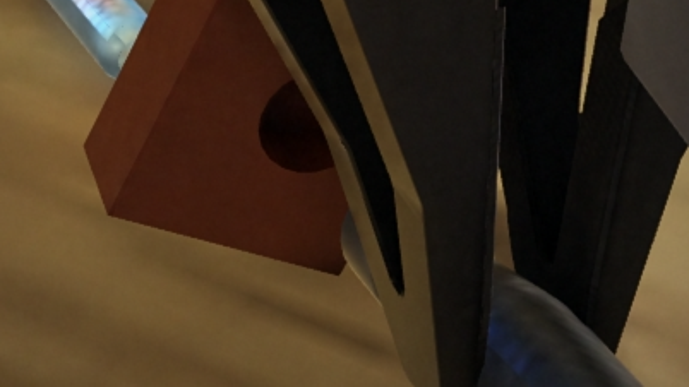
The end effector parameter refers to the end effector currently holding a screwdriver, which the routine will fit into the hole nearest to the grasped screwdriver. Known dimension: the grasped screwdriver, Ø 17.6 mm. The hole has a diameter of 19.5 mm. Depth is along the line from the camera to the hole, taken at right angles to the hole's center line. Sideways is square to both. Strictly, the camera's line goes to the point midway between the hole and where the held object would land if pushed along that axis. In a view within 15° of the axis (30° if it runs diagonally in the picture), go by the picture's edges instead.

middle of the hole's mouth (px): (316, 122)
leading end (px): (394, 230)
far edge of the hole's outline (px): (340, 163)
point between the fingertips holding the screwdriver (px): (509, 380)
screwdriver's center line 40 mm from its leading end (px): (516, 348)
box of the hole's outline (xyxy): [259, 70, 372, 172]
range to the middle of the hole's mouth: 30.3 cm
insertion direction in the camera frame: [-0.24, -0.50, 0.83]
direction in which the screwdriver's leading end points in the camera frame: [-0.29, -0.30, 0.91]
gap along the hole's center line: 36.4 mm
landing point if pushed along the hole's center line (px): (321, 104)
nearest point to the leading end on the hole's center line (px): (388, 249)
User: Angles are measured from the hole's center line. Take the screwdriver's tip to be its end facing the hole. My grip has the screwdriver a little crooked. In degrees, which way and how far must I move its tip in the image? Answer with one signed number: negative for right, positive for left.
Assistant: -8°
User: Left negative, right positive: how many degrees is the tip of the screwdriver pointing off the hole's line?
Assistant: -8°
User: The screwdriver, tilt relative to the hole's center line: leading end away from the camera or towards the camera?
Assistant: away
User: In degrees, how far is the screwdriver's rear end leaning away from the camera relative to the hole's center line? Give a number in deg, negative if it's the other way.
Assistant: -9
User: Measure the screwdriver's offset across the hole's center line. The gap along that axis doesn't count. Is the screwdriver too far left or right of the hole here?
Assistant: right
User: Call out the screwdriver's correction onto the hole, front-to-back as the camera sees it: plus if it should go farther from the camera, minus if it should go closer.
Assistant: +2.7 mm
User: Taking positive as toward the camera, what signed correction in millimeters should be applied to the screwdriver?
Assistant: -2.7 mm
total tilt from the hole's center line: 12 degrees
